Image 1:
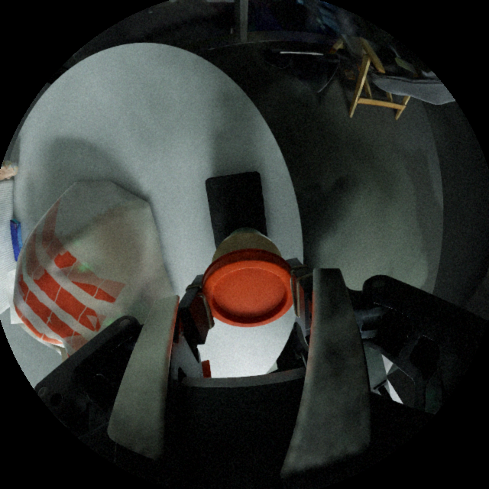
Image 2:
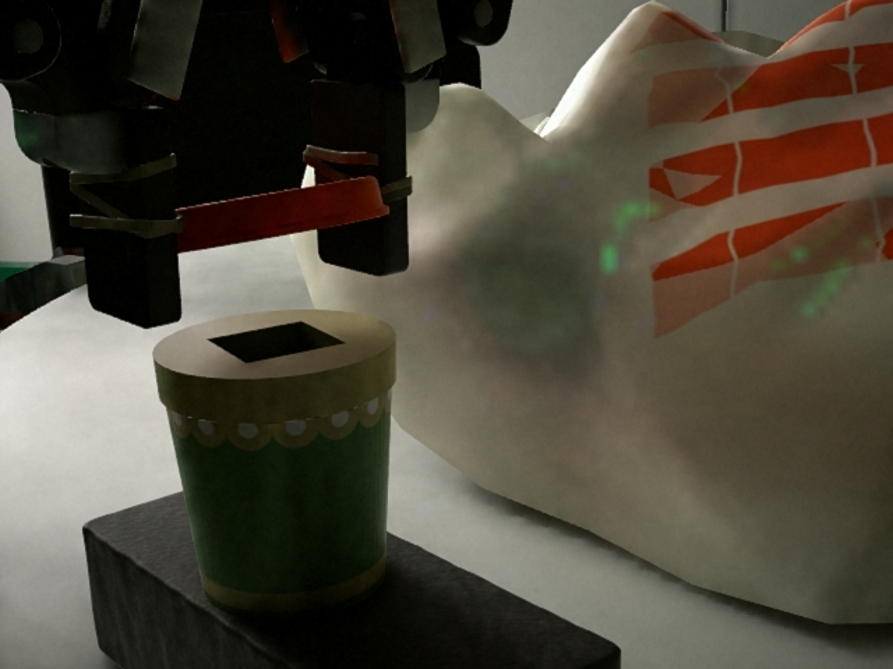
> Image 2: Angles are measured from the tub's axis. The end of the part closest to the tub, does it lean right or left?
It leans right.

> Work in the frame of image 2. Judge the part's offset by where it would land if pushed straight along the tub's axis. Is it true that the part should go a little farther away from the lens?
No

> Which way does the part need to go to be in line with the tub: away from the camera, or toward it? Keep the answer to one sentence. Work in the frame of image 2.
It needs to go toward the camera.

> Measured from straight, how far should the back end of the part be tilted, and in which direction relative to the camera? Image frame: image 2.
10°, toward the camera

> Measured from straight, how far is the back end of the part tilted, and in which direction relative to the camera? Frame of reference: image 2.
10°, away from the camera

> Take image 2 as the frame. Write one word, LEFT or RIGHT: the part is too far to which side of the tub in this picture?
LEFT

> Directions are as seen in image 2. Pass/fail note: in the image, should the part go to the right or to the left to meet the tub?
To the right

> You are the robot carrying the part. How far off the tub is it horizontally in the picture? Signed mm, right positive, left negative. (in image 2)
-2 mm
